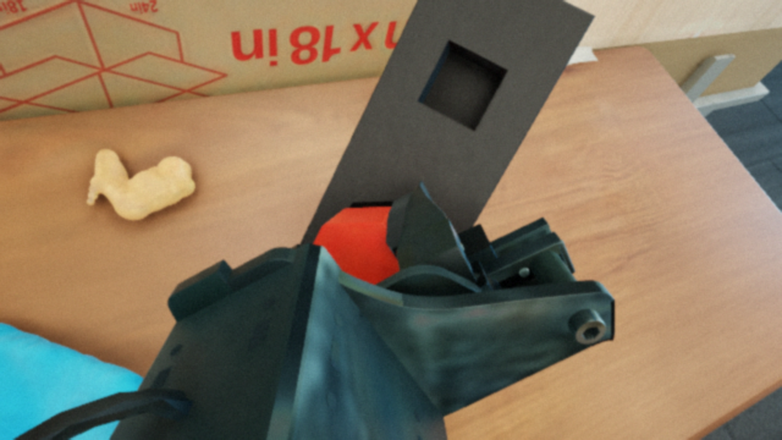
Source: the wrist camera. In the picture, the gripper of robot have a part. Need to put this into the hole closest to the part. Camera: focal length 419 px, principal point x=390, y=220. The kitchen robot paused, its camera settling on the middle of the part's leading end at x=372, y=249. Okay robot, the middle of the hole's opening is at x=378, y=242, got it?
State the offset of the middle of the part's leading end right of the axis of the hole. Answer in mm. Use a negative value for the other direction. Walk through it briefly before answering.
Leading end at x=372, y=249, hole at x=378, y=242
Gap along the axis ≈ 11.3 mm
Pushed straight in, it lands at x=378, y=243
Its miss has a component of 0.1 px right
Scale that way ≈ 2.65 px/mm
Offset = 0.1 / 2.65 = 0.0 mm
Final answer: 0.0
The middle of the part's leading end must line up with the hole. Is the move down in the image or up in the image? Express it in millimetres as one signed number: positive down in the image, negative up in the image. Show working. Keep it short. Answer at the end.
Leading end at x=372, y=249, hole at x=378, y=242
Gap along the axis ≈ 11.3 mm
Pushed straight in, it lands at x=378, y=243
Its miss has a component of 0.3 px down in the image
Scale that way ≈ 2.64 px/mm
Offset = 0.3 / 2.64 = 0.1 mm
Final answer: -0.1
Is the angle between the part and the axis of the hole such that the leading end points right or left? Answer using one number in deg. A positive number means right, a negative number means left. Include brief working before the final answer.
Leading end at x=372, y=249
20 mm back along its center line: x=362, y=267
If it were straight, that would be at x=358, y=265
The difference has a component of 3.3 px right
At about 3.27 px/mm, that's 3.3 / 3.27 = 1.0 mm
Its rear end leans asin(1.0 / 20) = 3° that way, so its leading end points left
Final answer: -3
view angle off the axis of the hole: 16°
